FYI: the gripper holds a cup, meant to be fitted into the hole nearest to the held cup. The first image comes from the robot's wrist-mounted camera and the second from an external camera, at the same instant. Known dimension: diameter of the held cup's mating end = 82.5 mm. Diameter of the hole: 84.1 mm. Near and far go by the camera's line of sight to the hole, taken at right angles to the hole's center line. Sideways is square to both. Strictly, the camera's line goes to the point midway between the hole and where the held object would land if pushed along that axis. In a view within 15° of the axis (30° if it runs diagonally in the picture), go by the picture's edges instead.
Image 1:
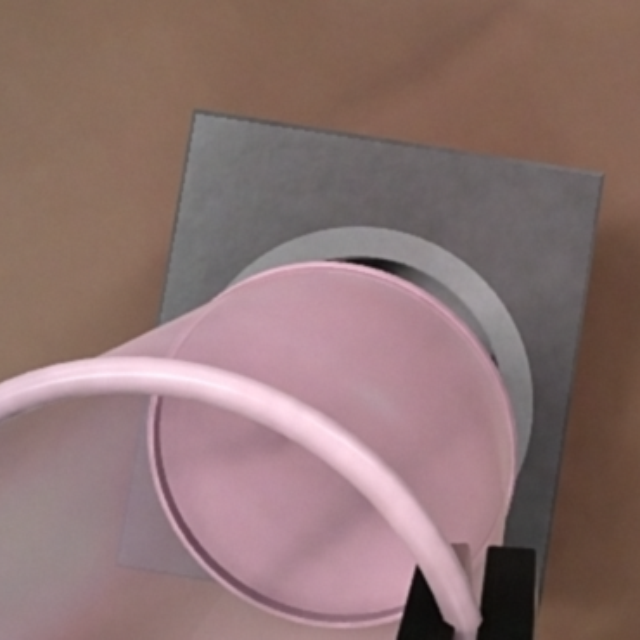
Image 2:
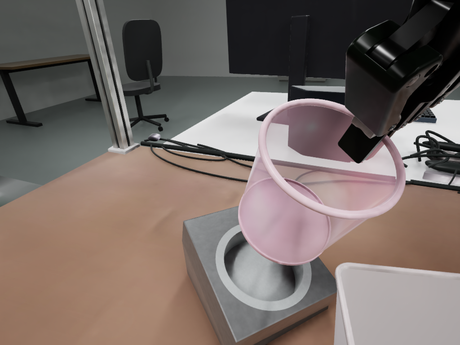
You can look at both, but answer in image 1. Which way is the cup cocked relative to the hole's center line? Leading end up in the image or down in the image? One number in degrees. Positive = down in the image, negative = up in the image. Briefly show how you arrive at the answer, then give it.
Leading end at (332, 444)
50 mm back along its center line: (260, 544)
If it were straight, that would be at (297, 488)
The difference has a component of 57.6 px down in the image
At about 5.84 px/mm, that's 57.6 / 5.84 = 9.9 mm
Its back end leans asin(9.9 / 50) = 11° that way, so its leading end points up in the image
Answer: -11

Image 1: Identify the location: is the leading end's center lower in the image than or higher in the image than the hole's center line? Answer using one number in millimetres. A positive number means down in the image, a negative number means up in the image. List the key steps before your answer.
Leading end at (332, 444), hole at (357, 402)
Gap along the axis ≈ 70.9 mm
Pushed straight in, it lands at (362, 407)
Its miss has a component of 4.9 px down in the image
Scale that way ≈ 3.49 px/mm
Offset = 4.9 / 3.49 = 1.4 mm
Answer: 1.4

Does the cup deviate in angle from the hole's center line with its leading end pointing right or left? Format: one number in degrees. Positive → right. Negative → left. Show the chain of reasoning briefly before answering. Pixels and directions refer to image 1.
Leading end at (332, 444)
50 mm back along its center line: (260, 544)
If it were straight, that would be at (297, 488)
The difference has a component of 37.0 px left
At about 5.76 px/mm, that's 37.0 / 5.76 = 6.4 mm
Its back end leans asin(6.4 / 50) = 7° that way, so its leading end points right
Answer: 7
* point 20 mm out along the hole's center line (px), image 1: (350, 410)
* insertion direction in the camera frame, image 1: [-0.01, 0.06, 1.00]
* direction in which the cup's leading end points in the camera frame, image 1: [0.12, -0.14, 0.98]
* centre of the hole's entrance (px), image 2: (263, 260)
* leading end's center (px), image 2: (284, 218)
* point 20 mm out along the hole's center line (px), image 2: (268, 250)
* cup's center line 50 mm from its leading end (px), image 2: (304, 189)
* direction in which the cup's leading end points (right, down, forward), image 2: [-0.15, 0.56, 0.82]
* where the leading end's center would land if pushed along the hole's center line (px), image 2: (265, 261)
